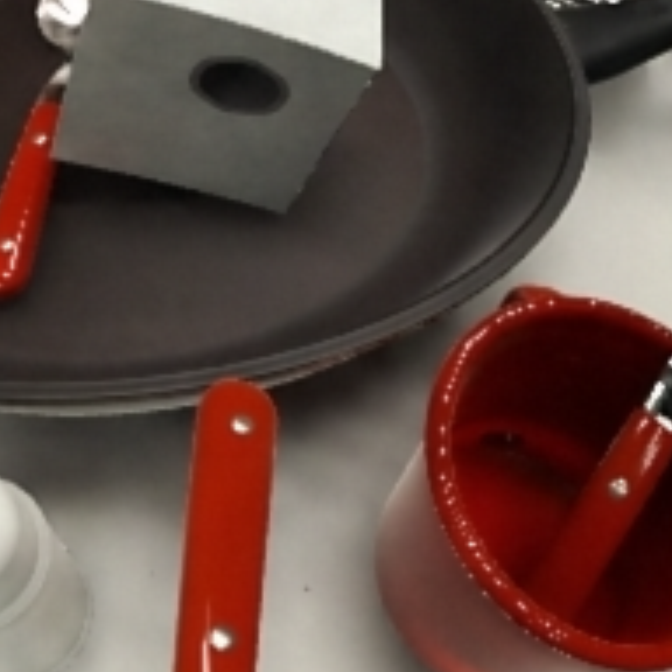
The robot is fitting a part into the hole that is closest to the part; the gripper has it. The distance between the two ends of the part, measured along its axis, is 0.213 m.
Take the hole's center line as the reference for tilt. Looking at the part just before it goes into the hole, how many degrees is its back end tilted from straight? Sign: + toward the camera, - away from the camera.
+15°

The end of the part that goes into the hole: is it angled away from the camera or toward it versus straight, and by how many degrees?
Away from the camera, 15°
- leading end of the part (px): [240, 386]
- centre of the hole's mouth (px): [239, 86]
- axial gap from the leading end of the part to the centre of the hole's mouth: 104.9 mm
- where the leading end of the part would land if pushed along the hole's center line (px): [275, 90]
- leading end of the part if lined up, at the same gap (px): [194, 382]
